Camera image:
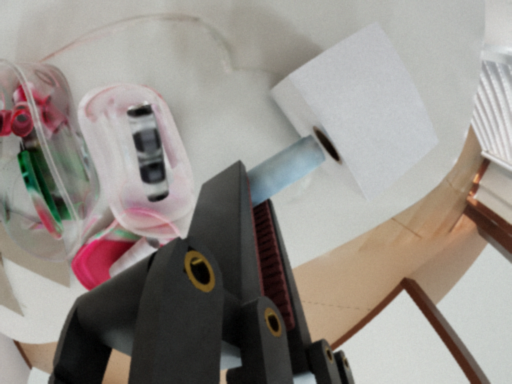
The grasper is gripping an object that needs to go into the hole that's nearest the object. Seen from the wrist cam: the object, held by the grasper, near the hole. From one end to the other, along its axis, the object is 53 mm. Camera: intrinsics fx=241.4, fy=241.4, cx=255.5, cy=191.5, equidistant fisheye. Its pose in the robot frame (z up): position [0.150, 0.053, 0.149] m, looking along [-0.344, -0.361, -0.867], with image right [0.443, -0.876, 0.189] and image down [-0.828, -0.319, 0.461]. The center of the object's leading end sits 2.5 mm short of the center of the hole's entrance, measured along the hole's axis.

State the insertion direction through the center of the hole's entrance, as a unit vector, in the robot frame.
[0.89, -0.46, 0.00]
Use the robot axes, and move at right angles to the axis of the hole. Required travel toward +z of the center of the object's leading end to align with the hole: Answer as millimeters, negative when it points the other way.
5.7
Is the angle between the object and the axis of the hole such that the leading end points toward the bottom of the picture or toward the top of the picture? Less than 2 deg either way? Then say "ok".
Down
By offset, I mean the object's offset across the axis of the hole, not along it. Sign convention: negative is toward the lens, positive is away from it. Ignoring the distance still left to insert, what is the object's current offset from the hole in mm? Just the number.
5.6
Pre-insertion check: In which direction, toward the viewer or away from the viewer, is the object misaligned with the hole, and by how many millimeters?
Away from the viewer, 5.6 mm
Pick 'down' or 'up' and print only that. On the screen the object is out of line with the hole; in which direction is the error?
up
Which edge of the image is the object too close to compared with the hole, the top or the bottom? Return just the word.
top
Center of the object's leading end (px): [318, 146]
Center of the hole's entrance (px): [327, 145]
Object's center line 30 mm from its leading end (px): [264, 180]
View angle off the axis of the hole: 78 deg
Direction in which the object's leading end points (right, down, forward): [0.84, -0.52, -0.18]
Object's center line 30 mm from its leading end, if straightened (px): [267, 185]
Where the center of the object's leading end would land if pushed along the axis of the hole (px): [323, 143]
